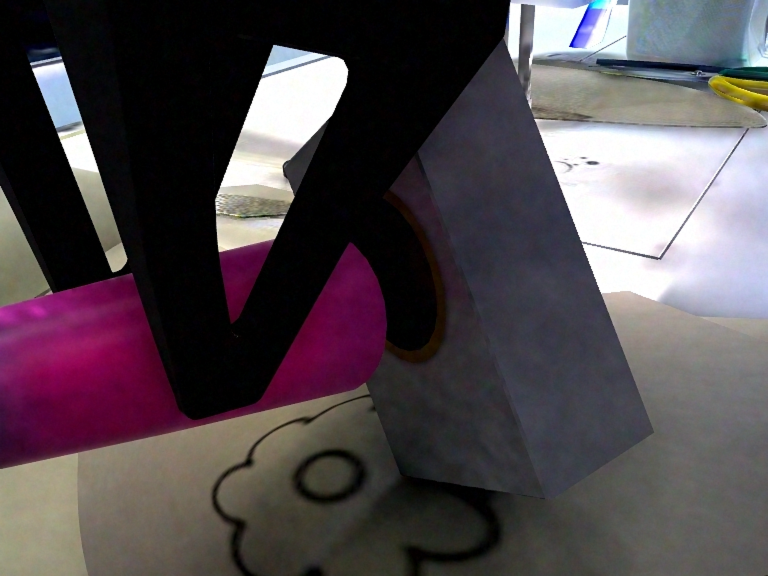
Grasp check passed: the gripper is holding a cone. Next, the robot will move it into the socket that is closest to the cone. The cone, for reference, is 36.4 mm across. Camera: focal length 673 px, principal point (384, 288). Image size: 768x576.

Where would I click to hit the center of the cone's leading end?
(324, 312)

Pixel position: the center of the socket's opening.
(386, 274)

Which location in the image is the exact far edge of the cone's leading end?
(274, 327)

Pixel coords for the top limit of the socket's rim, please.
(357, 197)

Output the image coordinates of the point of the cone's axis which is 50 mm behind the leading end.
(107, 363)

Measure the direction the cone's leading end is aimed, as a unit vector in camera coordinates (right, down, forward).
[0.66, -0.14, 0.74]

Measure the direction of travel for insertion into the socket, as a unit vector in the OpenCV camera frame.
[0.82, -0.31, 0.47]

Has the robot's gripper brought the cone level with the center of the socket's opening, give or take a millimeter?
no

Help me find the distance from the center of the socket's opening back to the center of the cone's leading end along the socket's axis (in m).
0.0180 m

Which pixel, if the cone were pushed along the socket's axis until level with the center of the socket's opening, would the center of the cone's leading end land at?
(390, 286)

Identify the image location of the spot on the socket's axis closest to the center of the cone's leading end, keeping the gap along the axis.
(319, 298)

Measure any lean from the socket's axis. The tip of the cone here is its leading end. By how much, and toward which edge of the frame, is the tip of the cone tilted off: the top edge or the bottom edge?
6° toward the bottom edge

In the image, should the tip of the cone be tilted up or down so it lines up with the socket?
up

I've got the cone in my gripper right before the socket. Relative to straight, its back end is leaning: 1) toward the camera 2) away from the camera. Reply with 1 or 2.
1

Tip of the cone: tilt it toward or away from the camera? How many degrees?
Toward, 20°
